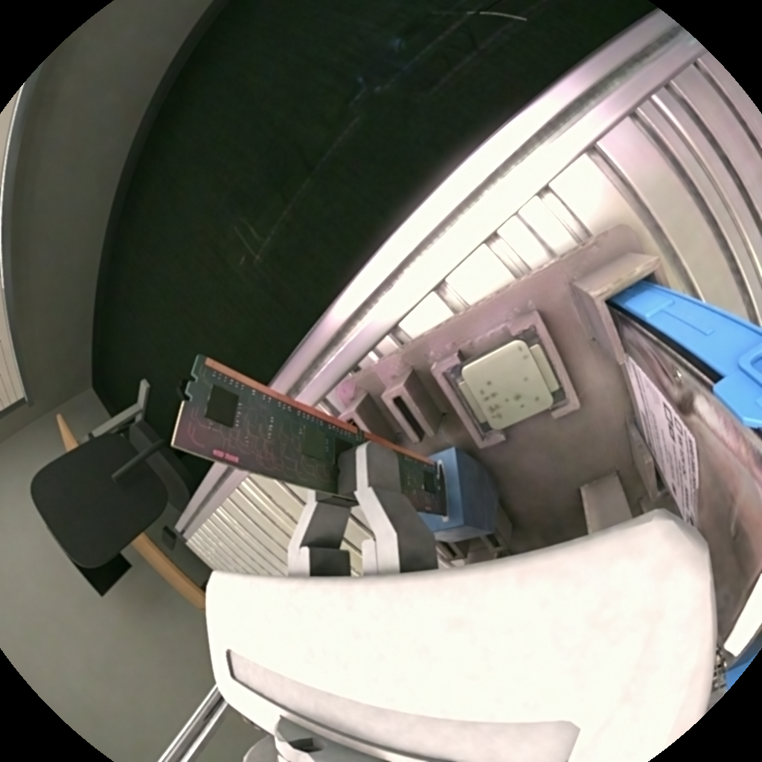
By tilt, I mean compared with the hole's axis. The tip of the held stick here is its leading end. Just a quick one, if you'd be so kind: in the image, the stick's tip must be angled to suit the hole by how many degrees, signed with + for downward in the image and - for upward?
+4°
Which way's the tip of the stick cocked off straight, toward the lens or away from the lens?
Away
